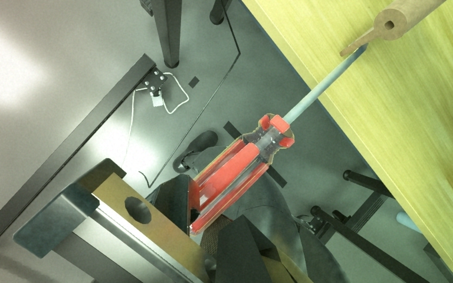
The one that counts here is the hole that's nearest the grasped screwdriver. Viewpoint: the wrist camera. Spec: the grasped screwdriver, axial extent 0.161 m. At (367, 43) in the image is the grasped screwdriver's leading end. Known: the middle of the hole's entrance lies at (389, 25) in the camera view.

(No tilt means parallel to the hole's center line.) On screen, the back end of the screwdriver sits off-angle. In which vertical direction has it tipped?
Down
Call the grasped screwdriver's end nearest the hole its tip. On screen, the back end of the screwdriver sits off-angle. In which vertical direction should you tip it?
Up
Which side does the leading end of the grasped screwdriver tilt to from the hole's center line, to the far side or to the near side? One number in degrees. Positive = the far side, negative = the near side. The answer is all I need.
1
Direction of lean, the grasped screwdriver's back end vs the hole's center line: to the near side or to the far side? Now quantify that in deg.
Near side, 1°
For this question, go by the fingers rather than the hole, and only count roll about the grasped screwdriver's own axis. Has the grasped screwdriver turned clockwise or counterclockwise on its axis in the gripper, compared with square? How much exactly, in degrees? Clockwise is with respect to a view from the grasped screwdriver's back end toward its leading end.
Hard to tell from this view: somewhere between 5° clockwise and 26° counterclockwise. I'd look again from closer, or from another side.
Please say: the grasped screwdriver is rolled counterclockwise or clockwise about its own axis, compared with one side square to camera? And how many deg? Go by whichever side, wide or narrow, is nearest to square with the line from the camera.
Can't tell exactly from this view: probably between 12° clockwise and 19° counterclockwise. I'd look again from closer, or from another side.
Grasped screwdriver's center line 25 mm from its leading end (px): (341, 68)
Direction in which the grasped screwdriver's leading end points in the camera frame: [0.73, -0.67, 0.12]
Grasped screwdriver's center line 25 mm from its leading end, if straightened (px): (339, 65)
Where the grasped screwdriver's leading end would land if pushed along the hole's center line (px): (389, 25)
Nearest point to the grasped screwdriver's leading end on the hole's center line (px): (366, 43)
